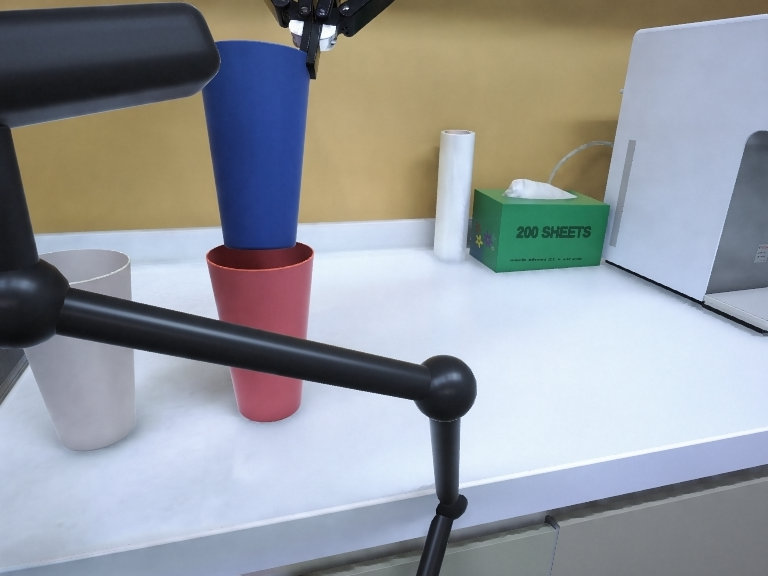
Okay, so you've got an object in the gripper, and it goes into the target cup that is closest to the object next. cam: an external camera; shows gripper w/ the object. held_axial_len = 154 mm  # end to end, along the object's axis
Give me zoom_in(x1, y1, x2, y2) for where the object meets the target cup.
zoom_in(110, 0, 440, 330)
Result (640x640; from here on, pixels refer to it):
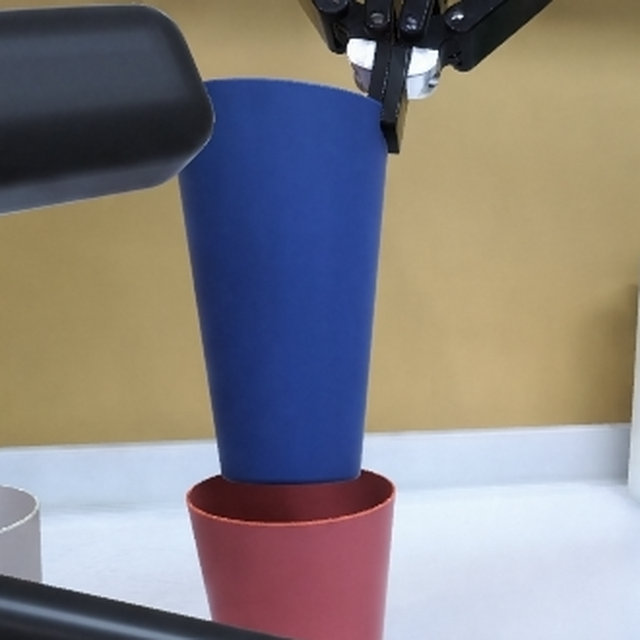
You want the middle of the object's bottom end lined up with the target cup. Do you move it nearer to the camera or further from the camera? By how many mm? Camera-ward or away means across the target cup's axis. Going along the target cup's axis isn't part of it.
Unclear from this view: probably between 4.0 mm nearer and 9.0 mm further. I'd look again from closer, or from another side.
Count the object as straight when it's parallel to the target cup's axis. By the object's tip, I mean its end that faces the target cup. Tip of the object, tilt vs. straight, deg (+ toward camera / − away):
11°
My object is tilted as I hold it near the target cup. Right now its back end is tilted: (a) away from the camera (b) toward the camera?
a
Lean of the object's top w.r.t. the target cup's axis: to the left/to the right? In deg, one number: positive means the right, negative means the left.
2
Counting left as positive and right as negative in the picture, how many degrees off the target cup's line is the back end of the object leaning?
-2°
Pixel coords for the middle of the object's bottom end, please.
(292,478)
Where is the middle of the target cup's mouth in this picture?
(293,491)
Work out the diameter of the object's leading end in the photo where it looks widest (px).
137
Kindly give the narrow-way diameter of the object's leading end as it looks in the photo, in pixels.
12
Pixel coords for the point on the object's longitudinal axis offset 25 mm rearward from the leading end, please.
(290,422)
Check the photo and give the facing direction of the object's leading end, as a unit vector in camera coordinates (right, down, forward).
[-0.01, 0.99, 0.17]
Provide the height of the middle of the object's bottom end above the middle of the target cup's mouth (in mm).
5.8
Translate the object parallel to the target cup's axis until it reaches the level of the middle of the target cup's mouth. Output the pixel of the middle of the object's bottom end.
(293,491)
